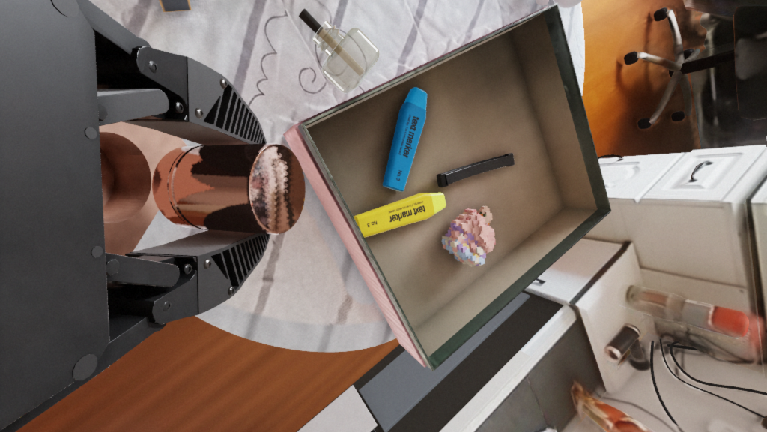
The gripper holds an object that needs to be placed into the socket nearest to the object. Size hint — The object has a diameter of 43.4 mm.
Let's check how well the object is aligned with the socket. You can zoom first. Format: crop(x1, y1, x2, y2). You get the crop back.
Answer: crop(0, 0, 370, 370)
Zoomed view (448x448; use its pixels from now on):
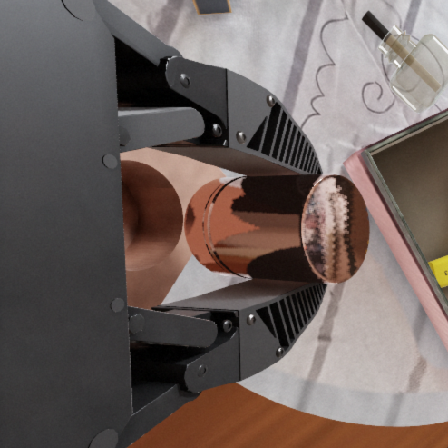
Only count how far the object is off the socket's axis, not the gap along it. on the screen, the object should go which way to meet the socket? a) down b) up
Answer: b
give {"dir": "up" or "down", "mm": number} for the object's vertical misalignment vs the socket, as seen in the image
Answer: {"dir": "down", "mm": 3.1}
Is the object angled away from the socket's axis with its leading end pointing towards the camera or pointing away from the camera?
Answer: away
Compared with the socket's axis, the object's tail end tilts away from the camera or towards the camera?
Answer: towards
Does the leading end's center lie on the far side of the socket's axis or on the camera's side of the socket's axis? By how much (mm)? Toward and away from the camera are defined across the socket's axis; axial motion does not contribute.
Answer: far side, 13.9 mm
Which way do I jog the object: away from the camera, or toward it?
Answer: toward
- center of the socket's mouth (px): (136, 216)
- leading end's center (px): (231, 227)
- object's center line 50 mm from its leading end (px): (326, 229)
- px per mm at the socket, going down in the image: 2.4
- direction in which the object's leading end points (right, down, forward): [-0.95, -0.04, 0.32]
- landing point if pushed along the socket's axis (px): (167, 224)
